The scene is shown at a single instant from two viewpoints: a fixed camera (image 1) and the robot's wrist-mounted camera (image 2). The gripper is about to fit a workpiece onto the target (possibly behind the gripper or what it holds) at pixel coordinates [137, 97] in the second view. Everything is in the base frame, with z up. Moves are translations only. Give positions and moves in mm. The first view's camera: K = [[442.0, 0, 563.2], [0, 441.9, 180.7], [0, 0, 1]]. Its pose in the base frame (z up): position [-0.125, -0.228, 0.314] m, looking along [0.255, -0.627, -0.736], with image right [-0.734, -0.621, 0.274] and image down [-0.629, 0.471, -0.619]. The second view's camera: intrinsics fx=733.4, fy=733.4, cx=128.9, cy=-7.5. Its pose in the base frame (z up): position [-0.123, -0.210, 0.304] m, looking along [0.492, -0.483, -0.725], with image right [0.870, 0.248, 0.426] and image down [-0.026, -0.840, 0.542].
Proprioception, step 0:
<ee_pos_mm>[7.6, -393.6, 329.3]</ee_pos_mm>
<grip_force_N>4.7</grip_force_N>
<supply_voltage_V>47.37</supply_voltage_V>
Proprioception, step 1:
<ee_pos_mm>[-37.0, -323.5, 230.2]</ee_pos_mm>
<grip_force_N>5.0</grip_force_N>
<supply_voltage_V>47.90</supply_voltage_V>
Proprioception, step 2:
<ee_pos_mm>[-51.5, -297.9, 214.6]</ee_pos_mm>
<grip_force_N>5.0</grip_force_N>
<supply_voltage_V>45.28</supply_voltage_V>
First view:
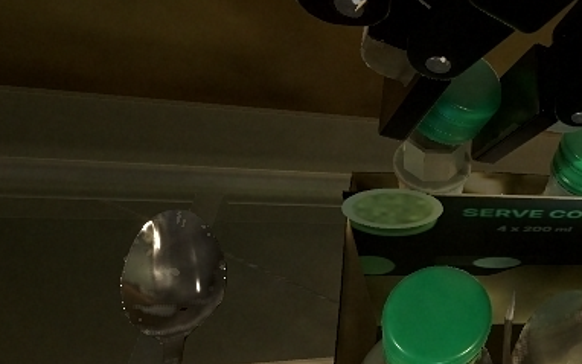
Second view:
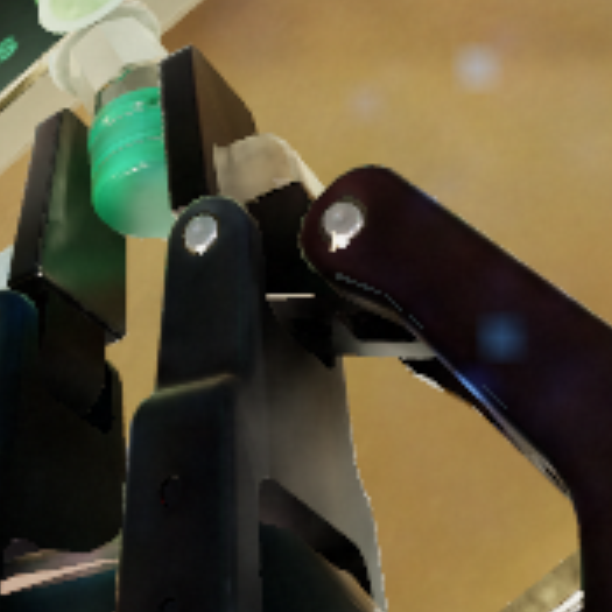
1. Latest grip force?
5.0 N

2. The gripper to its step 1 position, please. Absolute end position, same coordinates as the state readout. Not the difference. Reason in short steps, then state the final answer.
Now at [-51.5, -297.9, 214.6]
Move by [14.5, -25.6, 15.6]
x: -51.5 + 14.5 = -37.0
y: -297.9 - 25.6 = -323.5
z: 214.6 + 15.6 = 230.2
=> [-37.0, -323.5, 230.2]

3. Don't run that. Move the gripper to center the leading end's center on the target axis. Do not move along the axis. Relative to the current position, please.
[-0.7, 2.5, 0.0]
